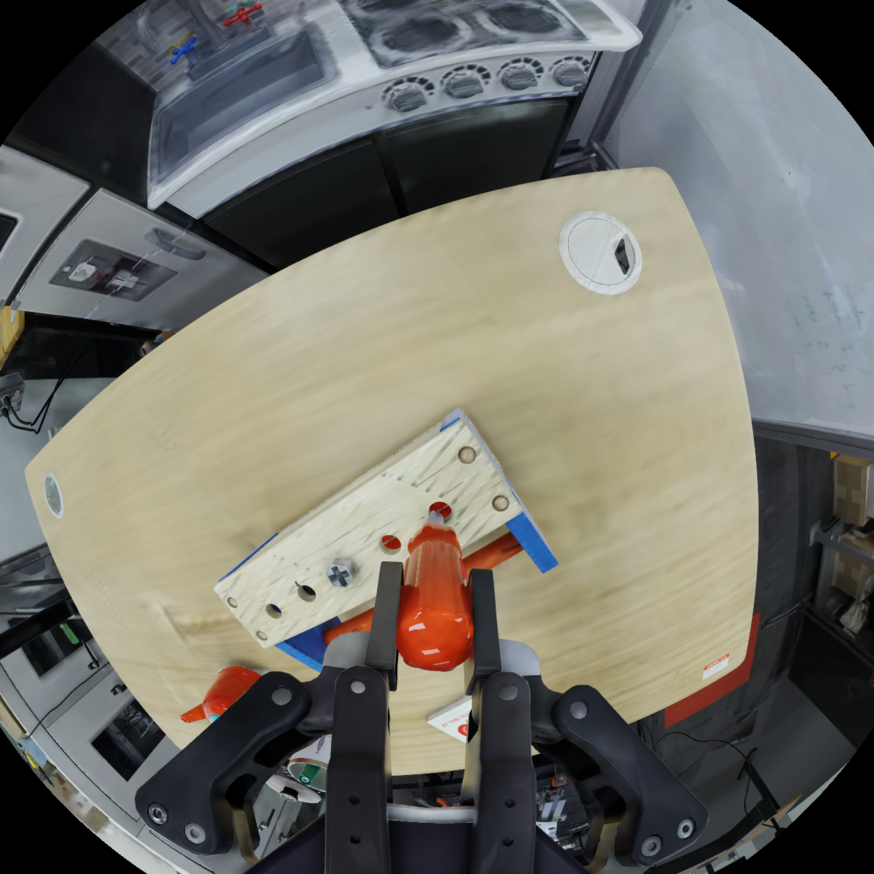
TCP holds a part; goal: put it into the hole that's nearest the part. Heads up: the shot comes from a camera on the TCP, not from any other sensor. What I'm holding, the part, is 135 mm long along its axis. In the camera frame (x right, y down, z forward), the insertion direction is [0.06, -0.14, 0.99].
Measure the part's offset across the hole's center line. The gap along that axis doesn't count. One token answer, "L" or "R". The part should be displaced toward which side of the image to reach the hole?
R
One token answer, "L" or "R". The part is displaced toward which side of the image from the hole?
L
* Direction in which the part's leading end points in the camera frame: [-0.01, -0.07, 1.00]
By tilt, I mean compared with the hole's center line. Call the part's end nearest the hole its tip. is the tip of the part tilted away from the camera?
yes
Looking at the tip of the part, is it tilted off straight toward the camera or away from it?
Away
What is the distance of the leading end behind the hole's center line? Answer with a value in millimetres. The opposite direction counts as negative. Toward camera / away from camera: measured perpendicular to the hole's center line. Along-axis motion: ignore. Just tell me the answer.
1
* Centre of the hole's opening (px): [439, 512]
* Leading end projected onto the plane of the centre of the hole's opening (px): [434, 513]
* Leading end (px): [434, 514]
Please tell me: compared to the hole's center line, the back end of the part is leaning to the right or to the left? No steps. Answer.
Right
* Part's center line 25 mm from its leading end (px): [434, 526]
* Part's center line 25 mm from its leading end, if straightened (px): [431, 529]
